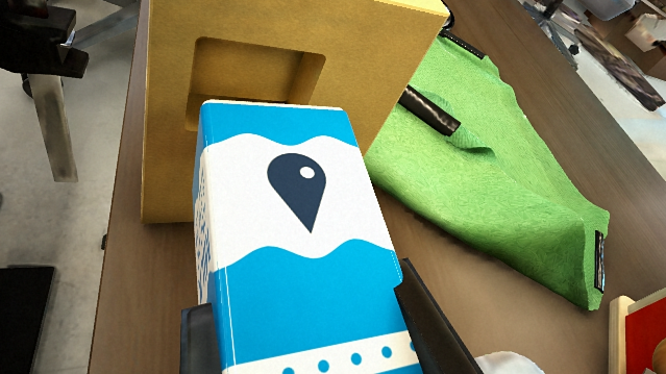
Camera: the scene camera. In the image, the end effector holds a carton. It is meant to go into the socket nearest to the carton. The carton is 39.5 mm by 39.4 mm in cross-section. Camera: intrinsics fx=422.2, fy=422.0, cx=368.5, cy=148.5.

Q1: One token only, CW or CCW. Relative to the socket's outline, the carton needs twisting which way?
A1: CW
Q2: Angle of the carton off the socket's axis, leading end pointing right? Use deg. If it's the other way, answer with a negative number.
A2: 0
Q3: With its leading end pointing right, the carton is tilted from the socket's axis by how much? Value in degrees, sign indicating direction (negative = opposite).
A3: 0
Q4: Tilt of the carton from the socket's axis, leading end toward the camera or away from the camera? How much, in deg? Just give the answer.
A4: 0°
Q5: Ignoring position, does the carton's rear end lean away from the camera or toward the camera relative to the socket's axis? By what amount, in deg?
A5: 0°
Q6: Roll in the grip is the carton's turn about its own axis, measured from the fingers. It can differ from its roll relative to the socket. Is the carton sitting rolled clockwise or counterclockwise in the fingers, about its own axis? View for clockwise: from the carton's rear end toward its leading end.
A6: Clockwise
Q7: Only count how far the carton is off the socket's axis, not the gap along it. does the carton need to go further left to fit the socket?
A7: yes
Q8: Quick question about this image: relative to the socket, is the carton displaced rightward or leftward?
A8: It's displaced rightward.
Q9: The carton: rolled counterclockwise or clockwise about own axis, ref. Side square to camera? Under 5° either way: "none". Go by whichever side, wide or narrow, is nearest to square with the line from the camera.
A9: Clockwise
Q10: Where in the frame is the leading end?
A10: (265, 146)
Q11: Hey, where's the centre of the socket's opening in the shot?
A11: (253, 94)
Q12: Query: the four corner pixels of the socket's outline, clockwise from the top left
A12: (196, 35), (328, 55), (295, 136), (183, 130)
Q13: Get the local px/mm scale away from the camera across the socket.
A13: 2.2
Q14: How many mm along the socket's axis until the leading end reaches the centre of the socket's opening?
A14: 24.5 mm
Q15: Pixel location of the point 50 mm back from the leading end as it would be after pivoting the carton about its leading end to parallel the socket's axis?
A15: (296, 312)
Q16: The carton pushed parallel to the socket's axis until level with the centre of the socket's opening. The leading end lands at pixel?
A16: (255, 90)
